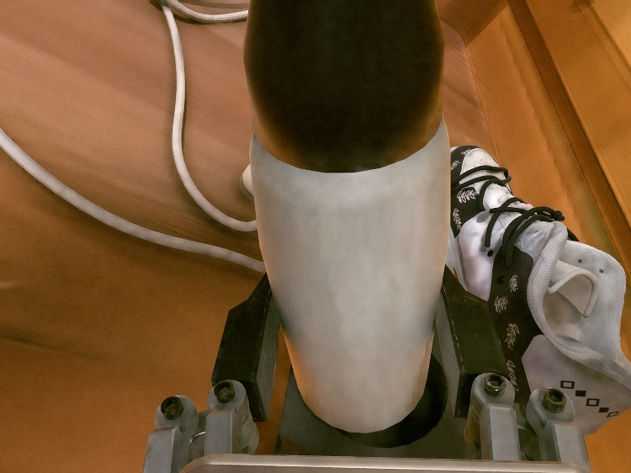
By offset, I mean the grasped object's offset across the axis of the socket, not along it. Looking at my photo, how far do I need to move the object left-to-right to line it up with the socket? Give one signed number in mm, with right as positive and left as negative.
+9 mm

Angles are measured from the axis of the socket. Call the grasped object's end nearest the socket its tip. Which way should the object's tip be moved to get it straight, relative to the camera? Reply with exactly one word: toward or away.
toward
